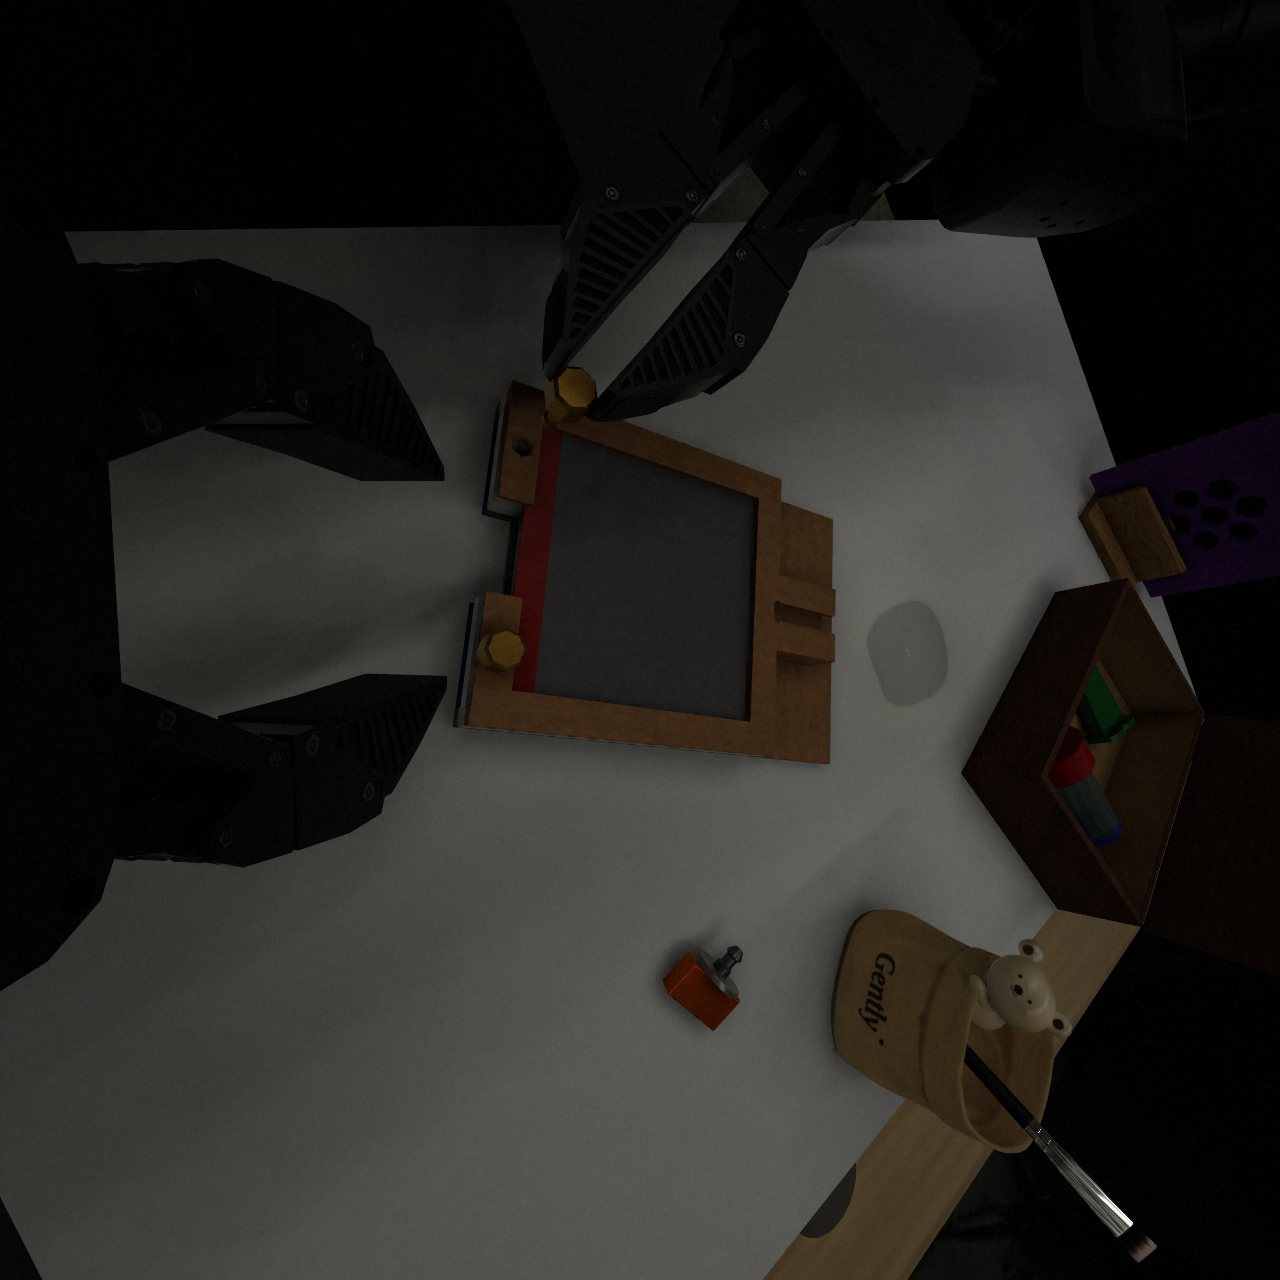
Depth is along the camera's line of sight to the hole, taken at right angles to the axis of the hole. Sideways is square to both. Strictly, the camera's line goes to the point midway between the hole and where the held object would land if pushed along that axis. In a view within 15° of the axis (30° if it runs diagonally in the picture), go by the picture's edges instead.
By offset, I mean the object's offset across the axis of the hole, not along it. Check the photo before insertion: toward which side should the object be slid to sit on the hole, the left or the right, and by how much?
The left, 2.0 mm

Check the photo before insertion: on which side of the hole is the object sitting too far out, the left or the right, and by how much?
The right, 2.0 mm

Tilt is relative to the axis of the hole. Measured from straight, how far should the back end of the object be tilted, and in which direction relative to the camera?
8°, away from the camera

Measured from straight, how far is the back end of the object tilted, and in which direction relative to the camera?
8°, toward the camera

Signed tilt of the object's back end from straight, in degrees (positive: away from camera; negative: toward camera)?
-8°
